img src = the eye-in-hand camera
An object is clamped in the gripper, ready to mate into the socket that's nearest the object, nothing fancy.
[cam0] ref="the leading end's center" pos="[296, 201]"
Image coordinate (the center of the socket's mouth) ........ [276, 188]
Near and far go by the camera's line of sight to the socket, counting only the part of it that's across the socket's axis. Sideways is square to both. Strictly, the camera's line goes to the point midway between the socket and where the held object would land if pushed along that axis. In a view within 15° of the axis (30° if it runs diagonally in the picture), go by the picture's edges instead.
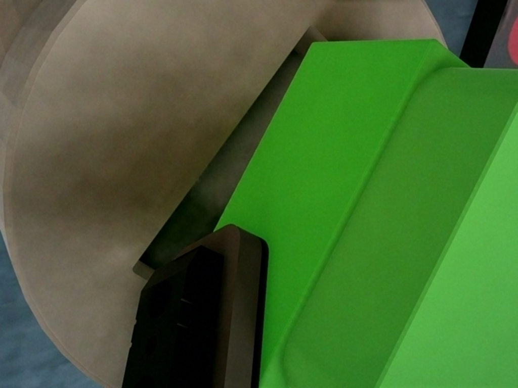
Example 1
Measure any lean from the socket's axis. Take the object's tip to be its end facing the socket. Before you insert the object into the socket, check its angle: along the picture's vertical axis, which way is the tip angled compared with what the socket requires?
Down

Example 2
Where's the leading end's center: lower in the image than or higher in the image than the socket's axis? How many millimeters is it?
lower, 1 mm

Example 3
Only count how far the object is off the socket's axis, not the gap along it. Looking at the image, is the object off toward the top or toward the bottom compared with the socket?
It's off toward the bottom of the image.

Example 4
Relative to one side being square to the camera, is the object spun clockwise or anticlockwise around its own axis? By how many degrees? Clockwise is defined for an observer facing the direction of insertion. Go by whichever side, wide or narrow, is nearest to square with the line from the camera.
clockwise, 7°

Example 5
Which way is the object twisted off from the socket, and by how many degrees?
Counterclockwise, 8°

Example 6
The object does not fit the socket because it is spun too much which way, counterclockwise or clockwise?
counterclockwise
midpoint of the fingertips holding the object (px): [288, 307]
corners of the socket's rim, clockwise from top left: [312, 22], [400, 118], [244, 338], [129, 271]
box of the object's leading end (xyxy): [171, 38, 403, 349]
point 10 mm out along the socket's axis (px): [299, 199]
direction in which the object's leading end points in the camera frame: [-0.49, -0.20, 0.85]
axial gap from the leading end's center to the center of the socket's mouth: 9 mm
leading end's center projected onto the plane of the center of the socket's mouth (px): [277, 192]
